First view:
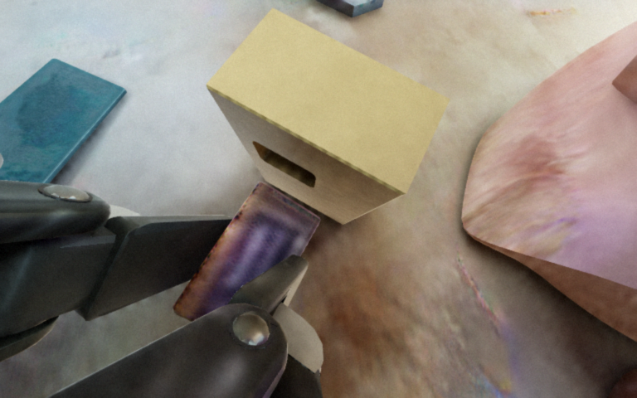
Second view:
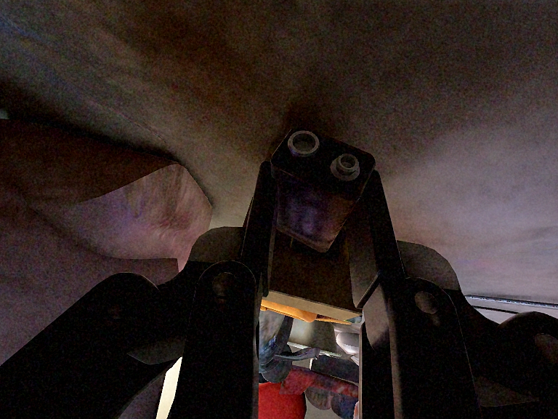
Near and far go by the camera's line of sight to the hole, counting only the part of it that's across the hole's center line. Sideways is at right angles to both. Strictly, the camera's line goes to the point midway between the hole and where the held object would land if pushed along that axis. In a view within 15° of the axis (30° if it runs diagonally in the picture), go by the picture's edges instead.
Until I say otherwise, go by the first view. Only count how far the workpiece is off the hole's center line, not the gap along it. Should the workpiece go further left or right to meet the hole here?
left
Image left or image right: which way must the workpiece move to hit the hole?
Image left
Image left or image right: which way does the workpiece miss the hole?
Image right
